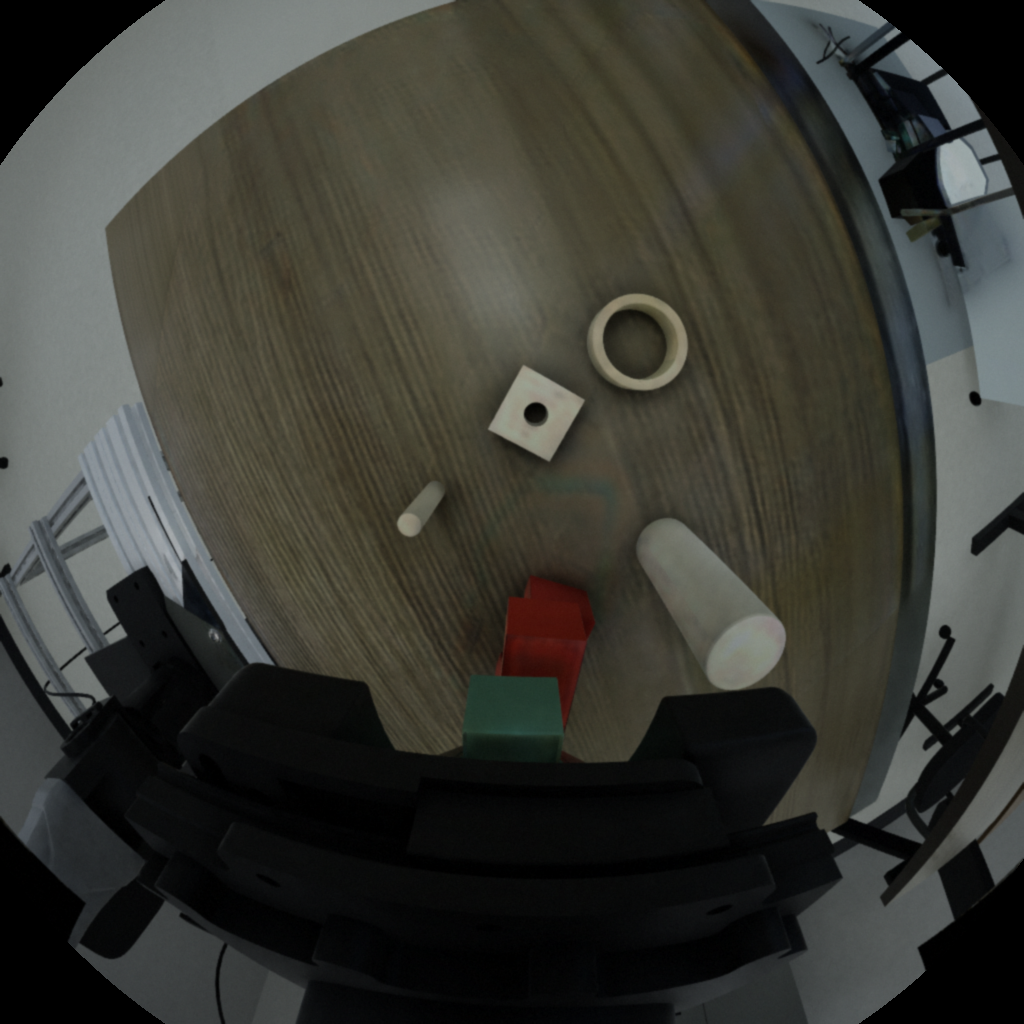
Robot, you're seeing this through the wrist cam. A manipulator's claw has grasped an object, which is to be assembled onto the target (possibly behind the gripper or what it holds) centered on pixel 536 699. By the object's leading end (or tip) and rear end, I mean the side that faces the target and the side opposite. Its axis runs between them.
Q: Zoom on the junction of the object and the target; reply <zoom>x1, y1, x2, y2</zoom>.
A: <zoom>400, 530, 660, 790</zoom>
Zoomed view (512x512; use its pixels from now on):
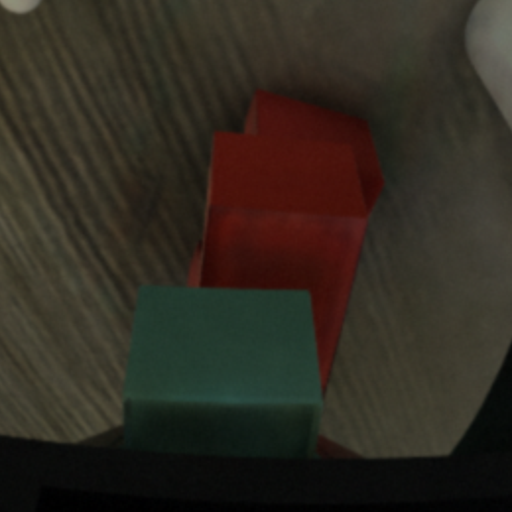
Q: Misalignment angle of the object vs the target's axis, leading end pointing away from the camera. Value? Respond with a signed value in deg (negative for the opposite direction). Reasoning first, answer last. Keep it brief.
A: If it were straight, the object would be seen about 47° from end-on
It's seen about 47° from end-on
Its rear end leans 47 - 47 = 0°
Answer: 0
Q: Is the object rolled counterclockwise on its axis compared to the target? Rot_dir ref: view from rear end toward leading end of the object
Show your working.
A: Across its leading end, its midline runs from (141, 400) to (295, 404)
Matched to the target, that would run from (141, 396) to (295, 408)
So it's rolled about 4° counterclockwise
Answer: Yes
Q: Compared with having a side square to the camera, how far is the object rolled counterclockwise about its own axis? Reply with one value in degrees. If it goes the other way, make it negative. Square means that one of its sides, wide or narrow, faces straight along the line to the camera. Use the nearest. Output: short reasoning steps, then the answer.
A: Across its leading end, its midline runs from (141, 400) to (295, 404)
Square to the camera, that would run from (141, 401) to (296, 403)
So it's rolled about 1° clockwise
Answer: -1
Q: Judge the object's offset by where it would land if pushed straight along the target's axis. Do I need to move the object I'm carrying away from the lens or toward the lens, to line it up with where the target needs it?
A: I need to move it toward the lens.
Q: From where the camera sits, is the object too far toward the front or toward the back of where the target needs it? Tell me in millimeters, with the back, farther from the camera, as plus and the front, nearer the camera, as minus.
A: +7.6 mm
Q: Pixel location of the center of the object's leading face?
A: (218, 403)
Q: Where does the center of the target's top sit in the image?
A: (268, 332)
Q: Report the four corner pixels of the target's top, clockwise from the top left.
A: (207, 204), (371, 218), (316, 431), (181, 422)
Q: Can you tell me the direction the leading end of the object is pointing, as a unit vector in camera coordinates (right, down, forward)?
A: [0.01, -0.29, 0.96]
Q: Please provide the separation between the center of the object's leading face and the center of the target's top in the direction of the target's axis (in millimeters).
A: 12.7 mm
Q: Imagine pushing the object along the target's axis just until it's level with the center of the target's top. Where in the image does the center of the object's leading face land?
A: (220, 359)
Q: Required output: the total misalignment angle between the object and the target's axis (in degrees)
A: 1°
